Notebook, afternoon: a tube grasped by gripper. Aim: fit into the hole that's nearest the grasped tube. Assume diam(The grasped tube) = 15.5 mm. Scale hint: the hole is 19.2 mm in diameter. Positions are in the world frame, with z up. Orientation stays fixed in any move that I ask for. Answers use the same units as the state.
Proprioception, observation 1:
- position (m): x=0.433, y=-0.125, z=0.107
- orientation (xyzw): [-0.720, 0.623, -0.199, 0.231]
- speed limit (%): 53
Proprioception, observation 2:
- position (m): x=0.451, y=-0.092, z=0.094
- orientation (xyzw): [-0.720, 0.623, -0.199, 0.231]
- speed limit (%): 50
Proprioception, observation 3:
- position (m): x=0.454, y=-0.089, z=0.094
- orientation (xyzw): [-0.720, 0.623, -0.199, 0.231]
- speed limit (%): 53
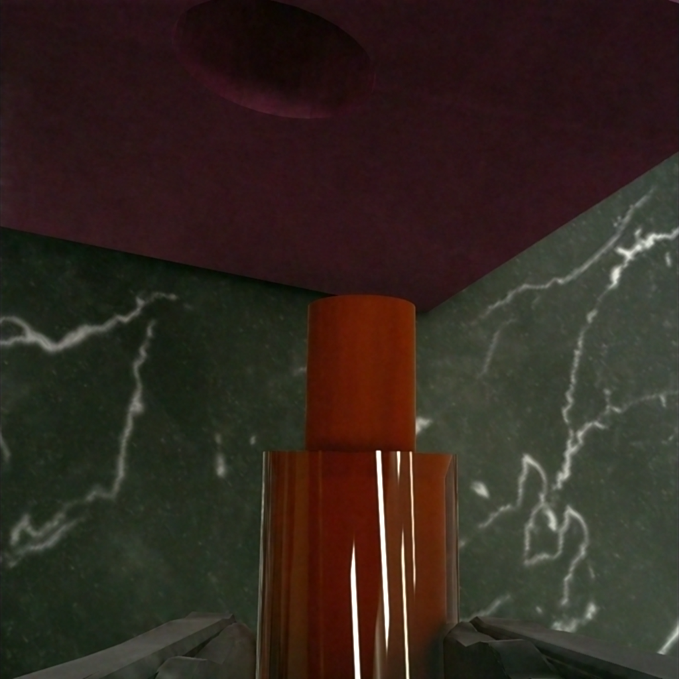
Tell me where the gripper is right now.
x=0.454, y=-0.089, z=0.094
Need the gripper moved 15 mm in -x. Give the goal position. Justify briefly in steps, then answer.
Now at x=0.454, y=-0.089, z=0.094
Move by x=-0.015, y=0.000, z=0.000
x: 0.454 - 0.015 = 0.439
y: -0.089 + 0.000 = -0.089
z: 0.094 + 0.000 = 0.094
Answer: x=0.439, y=-0.089, z=0.094
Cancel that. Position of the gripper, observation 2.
x=0.451, y=-0.092, z=0.094
